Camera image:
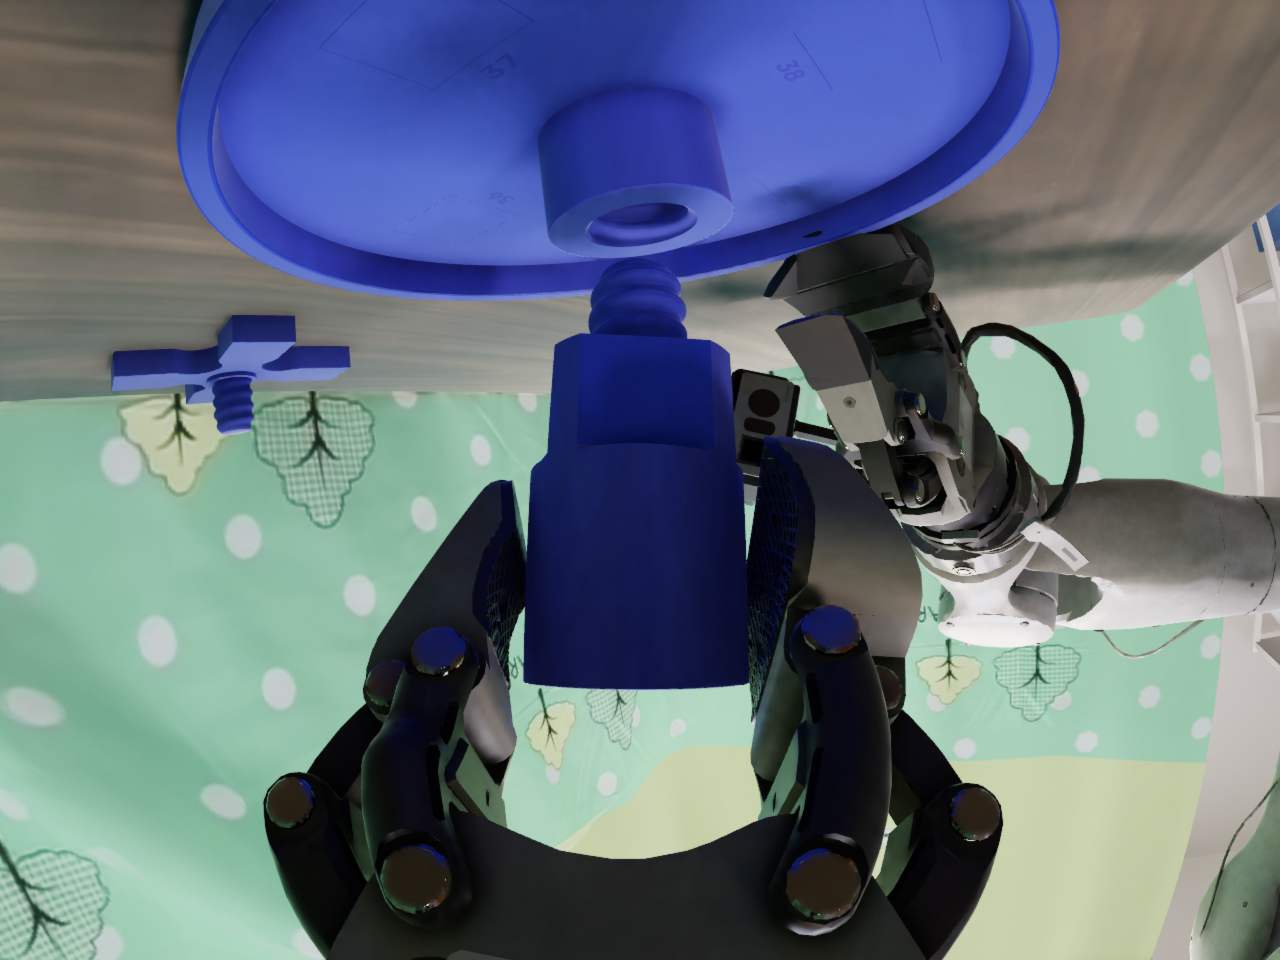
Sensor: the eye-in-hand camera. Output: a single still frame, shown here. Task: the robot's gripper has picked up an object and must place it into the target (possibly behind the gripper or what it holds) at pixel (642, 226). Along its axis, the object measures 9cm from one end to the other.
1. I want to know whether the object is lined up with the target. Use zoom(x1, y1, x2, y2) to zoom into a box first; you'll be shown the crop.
zoom(370, 160, 960, 750)
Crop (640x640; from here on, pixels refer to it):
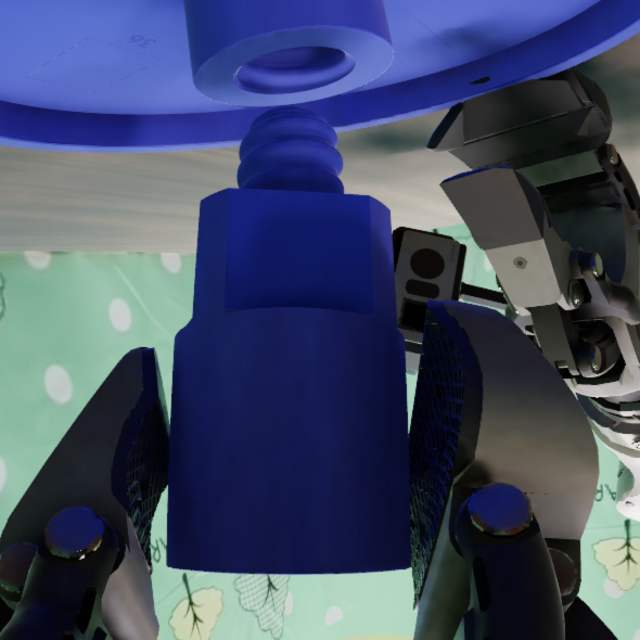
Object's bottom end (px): (290, 127)
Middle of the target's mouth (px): (295, 72)
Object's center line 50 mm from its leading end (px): (289, 350)
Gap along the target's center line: 11.4 mm
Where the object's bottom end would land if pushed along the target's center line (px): (282, 80)
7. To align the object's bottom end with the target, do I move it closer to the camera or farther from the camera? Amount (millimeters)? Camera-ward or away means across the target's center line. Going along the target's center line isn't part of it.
Closer, 3.5 mm
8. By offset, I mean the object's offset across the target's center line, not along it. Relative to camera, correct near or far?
Near
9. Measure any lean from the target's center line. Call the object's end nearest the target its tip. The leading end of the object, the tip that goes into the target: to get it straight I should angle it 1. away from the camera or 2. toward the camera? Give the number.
2
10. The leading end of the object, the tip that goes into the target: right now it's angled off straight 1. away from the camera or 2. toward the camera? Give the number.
1
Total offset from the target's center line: 4.6 mm
